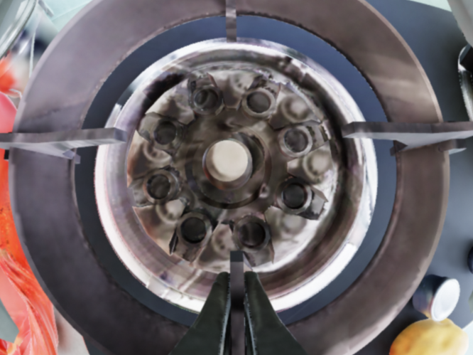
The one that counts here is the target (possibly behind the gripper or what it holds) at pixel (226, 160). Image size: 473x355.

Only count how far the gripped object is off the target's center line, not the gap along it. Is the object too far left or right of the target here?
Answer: right
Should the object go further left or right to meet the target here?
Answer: left
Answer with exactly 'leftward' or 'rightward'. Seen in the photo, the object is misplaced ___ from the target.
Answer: rightward
